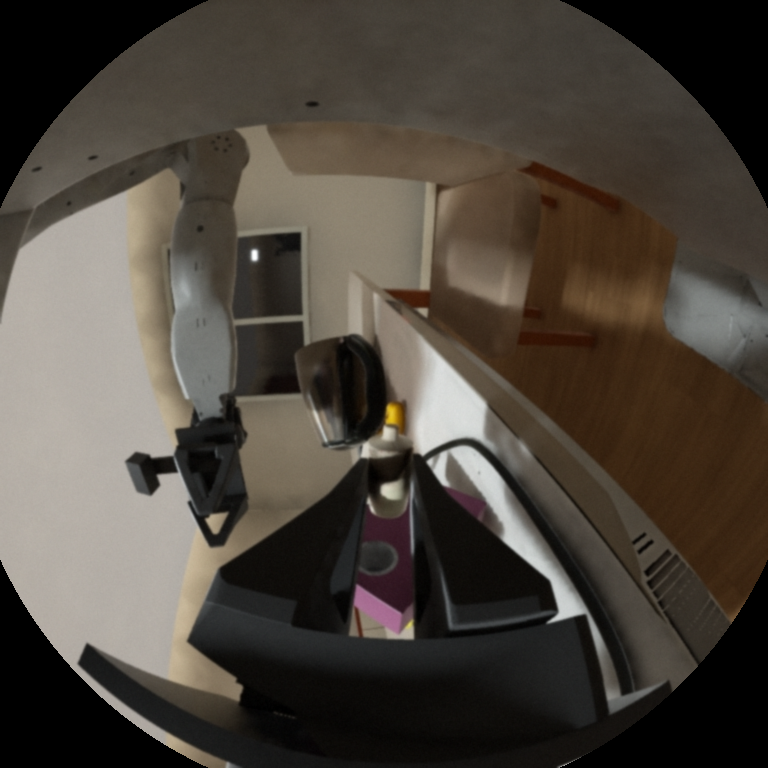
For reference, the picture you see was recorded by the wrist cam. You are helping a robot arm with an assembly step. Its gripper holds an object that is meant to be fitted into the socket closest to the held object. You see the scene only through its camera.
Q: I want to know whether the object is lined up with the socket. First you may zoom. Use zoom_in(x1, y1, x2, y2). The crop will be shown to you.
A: zoom_in(270, 410, 480, 620)
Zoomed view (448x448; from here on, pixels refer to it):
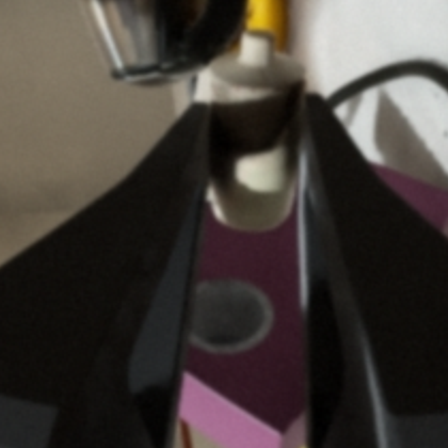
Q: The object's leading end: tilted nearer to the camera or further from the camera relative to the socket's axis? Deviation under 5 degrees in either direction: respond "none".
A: nearer
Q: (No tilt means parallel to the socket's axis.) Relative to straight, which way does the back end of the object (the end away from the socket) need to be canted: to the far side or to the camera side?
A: Camera side
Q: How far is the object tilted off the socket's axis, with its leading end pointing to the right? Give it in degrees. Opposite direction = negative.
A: -1
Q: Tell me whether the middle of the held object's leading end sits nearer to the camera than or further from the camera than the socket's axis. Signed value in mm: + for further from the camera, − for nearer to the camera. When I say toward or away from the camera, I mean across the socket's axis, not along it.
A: 0
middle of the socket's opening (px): (224, 314)
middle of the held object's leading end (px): (251, 209)
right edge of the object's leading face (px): (290, 210)
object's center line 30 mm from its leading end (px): (257, 78)
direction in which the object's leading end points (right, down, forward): [-0.03, 0.98, 0.22]
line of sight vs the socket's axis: 37 degrees
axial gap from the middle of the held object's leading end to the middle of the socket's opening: 37 mm
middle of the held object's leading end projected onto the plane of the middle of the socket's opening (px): (247, 315)
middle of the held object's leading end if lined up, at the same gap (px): (223, 207)
